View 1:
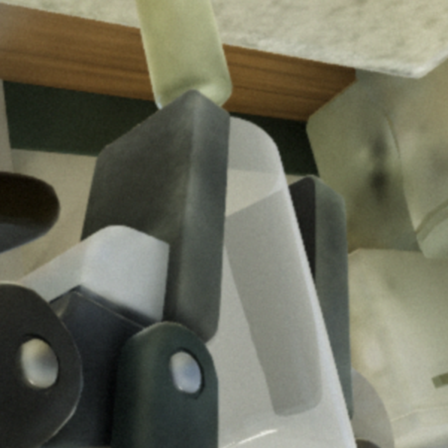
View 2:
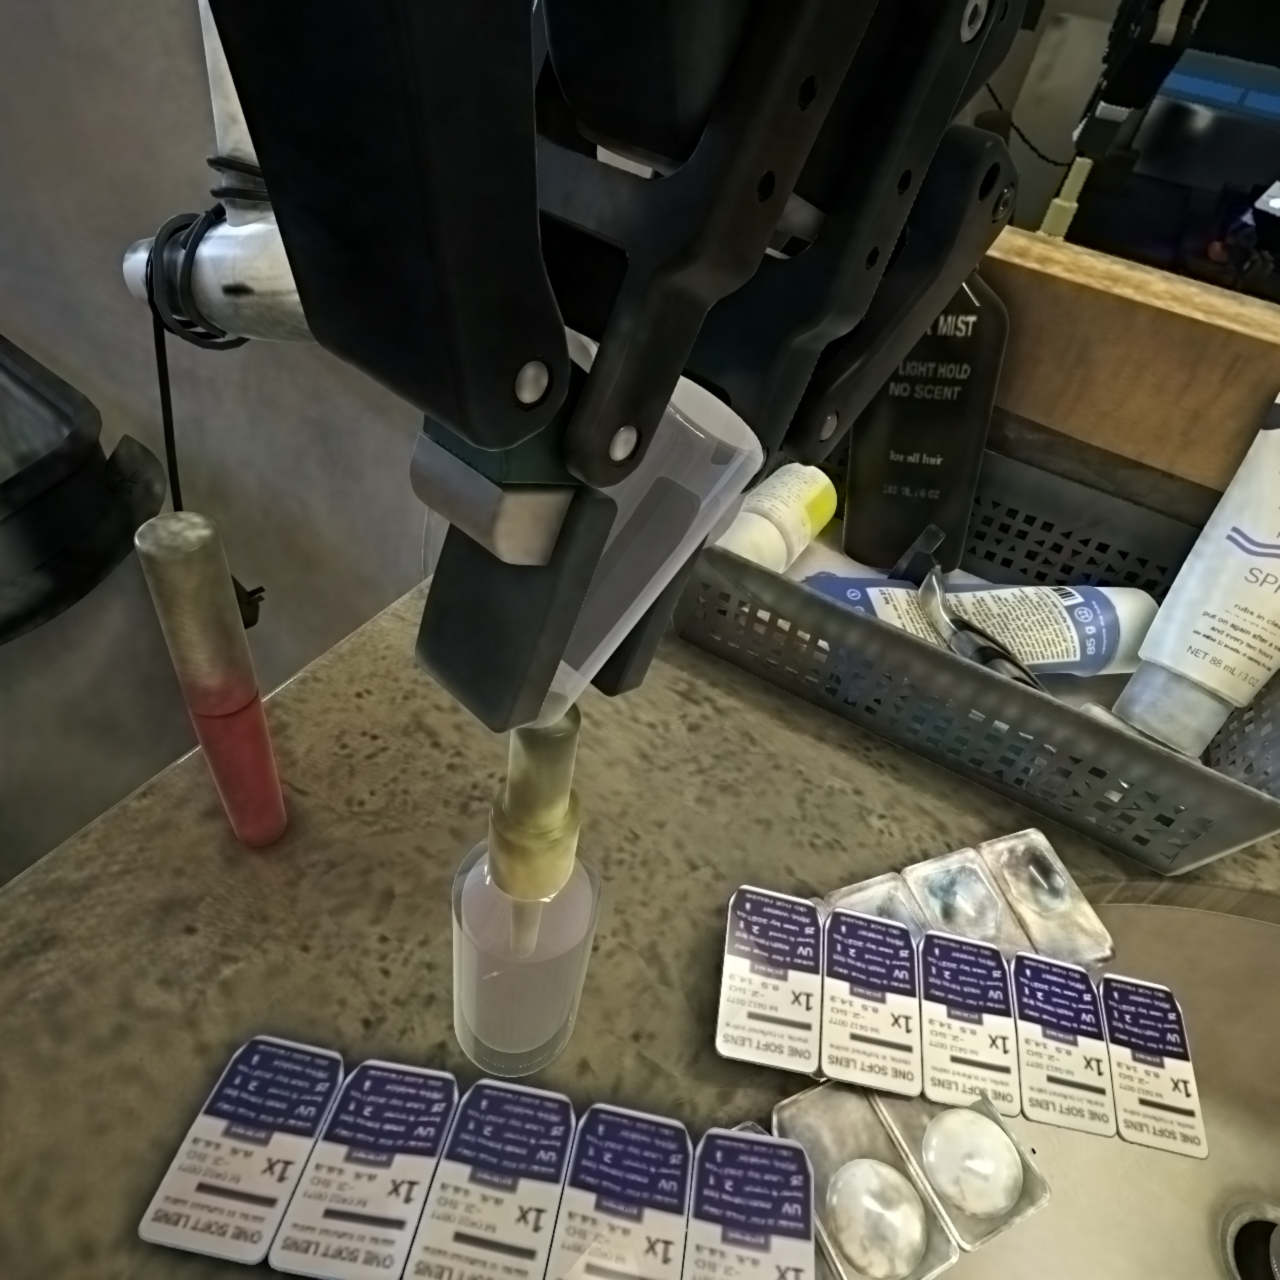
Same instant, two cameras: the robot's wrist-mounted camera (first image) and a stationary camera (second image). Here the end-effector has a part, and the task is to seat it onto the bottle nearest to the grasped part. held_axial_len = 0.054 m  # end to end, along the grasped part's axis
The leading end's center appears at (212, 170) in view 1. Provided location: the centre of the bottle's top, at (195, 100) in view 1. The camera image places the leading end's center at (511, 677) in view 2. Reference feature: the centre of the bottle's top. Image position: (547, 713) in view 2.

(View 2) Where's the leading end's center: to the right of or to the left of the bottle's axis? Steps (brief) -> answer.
Leading end at (511, 677), bottle at (547, 713)
Gap along the axis ≈ 9.2 mm
Pushed straight on, it lands at (510, 714)
Its miss has a component of 37.1 px left
Scale that way ≈ 5.87 px/mm
Offset = 37.1 / 5.87 = 6.3 mm
Final answer: left
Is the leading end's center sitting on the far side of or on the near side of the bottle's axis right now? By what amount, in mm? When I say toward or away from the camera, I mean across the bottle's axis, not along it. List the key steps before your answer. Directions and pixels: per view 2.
View 2: leading end at (511, 677), bottle at (547, 713)
View 1: leading end at (212, 170), bottle at (195, 100)
Let g be the gap along the axis, d the offset away from view 2's camera, and s the offset to the right in view 2
s ≈ -6.3 mm
In view 2 it looks 5.4 mm out along the axis: 0.66 g + 0.75 d + 0.02 s = 5.4
In view 1 it looks 11.1 mm out along the axis: 0.88 g - 0.05 d - 0.47 s = 11.1
Solving: g = 9.2 mm, d = -0.7 mm
Final answer: 0.7 mm to the near side
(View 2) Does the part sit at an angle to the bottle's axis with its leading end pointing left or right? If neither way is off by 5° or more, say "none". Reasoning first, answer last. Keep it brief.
Leading end at (511, 677)
50 mm back along its center line: (685, 432)
If it were straight, that would be at (523, 396)
The difference has a component of 167.5 px right
At about 7.8 px/mm, that's 167.5 / 7.8 = 21.5 mm
Its rear end leans asin(21.5 / 50) = 25° that way, so its leading end points left
Final answer: left
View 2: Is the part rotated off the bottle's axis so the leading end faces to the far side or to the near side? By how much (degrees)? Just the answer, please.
5° to the near side
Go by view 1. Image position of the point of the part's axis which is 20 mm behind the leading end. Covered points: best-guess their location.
(228, 263)
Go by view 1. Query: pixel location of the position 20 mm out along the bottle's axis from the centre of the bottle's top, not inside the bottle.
(222, 220)
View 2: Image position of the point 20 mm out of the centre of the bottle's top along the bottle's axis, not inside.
(554, 628)
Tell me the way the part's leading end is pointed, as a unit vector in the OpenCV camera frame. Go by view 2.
[-0.54, 0.68, 0.50]
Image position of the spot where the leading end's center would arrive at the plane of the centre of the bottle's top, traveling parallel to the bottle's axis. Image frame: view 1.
(200, 118)
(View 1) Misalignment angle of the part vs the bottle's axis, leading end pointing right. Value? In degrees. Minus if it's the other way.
2
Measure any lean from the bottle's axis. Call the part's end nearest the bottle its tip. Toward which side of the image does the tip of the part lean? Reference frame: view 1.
Right
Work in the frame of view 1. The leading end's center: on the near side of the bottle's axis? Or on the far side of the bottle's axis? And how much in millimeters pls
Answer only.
6.4 mm to the far side
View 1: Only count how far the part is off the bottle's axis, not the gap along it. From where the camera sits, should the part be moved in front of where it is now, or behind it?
in front
